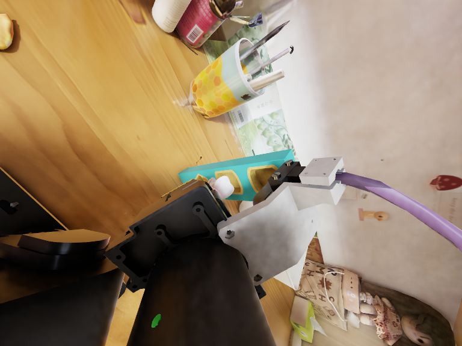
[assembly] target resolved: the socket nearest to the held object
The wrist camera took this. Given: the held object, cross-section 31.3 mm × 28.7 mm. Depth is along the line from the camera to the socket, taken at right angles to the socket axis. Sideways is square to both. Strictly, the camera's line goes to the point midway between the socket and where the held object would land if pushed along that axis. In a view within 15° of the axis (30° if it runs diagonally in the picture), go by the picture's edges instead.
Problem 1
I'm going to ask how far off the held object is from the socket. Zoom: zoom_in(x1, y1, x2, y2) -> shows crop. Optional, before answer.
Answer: zoom_in(160, 130, 260, 230)
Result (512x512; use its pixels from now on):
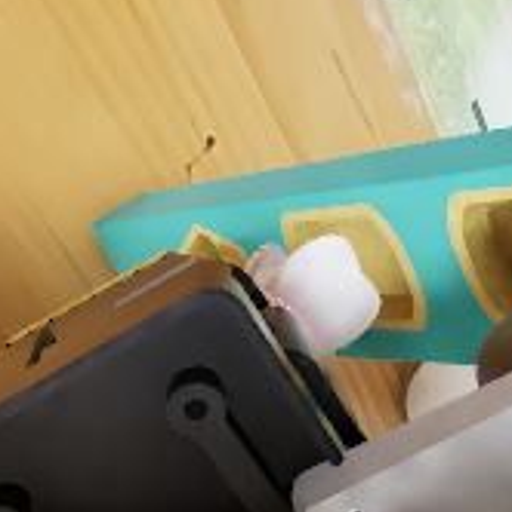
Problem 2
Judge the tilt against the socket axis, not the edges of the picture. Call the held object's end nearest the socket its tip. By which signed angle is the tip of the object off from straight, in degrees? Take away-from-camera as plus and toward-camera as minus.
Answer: -4.9°
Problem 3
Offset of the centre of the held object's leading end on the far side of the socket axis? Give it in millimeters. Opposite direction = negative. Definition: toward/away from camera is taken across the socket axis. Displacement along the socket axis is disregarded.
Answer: 1.7
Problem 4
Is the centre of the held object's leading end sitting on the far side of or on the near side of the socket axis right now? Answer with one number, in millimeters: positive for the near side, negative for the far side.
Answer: -1.7
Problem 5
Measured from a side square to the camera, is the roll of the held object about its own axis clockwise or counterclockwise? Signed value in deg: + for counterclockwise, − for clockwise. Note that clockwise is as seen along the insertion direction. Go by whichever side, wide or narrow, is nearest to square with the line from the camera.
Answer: -23.6
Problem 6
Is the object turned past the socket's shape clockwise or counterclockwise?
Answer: counterclockwise
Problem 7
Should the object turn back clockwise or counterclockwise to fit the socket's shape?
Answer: clockwise
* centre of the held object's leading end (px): (328, 271)
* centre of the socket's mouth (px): (351, 270)
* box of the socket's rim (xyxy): [292, 215, 413, 320]
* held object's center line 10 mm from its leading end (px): (305, 294)
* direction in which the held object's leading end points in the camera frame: [0.58, -0.55, 0.60]
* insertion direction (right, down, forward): [0.55, -0.50, 0.67]
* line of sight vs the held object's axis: 57.8 deg
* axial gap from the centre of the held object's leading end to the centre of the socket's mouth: 4.8 mm
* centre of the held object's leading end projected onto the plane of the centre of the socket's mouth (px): (338, 262)
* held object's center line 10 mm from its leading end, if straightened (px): (305, 292)
